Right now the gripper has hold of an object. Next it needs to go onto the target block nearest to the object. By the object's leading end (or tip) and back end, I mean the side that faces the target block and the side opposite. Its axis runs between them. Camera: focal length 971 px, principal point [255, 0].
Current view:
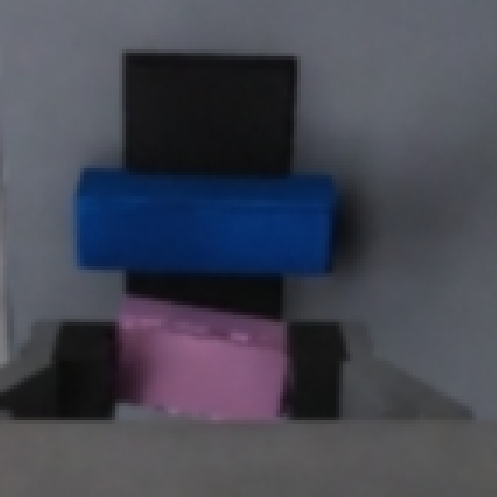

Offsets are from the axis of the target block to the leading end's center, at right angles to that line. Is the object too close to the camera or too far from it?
Too far
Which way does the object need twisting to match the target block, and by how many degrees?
Counterclockwise, 9°
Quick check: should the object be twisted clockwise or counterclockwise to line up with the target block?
counterclockwise
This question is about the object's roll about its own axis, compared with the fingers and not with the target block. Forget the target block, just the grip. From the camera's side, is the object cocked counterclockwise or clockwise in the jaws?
clockwise
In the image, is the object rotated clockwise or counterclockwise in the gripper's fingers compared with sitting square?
clockwise
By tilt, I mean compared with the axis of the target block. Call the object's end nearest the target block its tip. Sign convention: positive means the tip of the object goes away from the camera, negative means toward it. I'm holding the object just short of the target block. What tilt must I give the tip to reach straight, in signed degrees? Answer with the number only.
-20
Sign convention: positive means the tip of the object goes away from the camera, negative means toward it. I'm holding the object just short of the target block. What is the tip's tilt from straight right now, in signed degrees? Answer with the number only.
20
